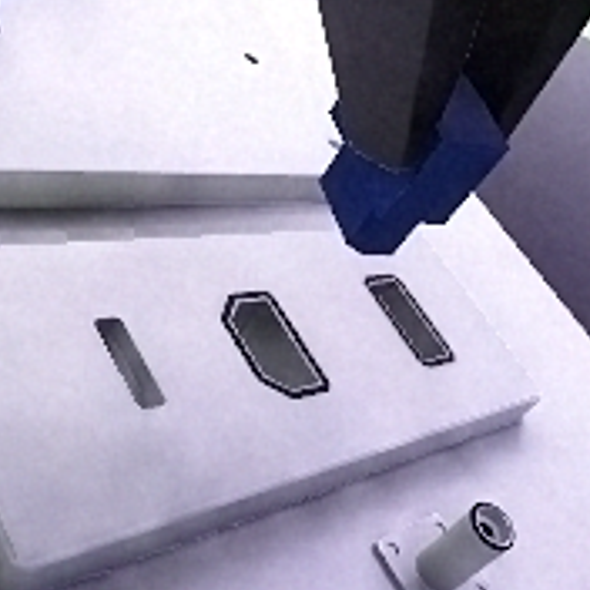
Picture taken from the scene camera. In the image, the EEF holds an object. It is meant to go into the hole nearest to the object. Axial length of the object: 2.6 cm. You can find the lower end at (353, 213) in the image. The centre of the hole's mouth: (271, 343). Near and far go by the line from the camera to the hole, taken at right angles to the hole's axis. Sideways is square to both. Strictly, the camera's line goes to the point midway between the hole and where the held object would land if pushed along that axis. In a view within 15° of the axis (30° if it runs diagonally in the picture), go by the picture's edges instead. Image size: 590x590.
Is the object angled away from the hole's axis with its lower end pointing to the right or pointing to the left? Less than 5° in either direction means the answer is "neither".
neither
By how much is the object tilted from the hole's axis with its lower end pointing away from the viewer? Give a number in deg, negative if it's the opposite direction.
7
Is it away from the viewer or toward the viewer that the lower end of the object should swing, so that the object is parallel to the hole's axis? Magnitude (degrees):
7° toward
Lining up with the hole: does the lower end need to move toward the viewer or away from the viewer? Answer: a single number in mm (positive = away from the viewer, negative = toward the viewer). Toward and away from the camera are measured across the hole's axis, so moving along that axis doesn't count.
-4.7
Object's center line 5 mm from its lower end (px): (368, 191)
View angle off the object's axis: 53°
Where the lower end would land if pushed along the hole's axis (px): (272, 322)
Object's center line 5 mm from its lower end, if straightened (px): (370, 190)
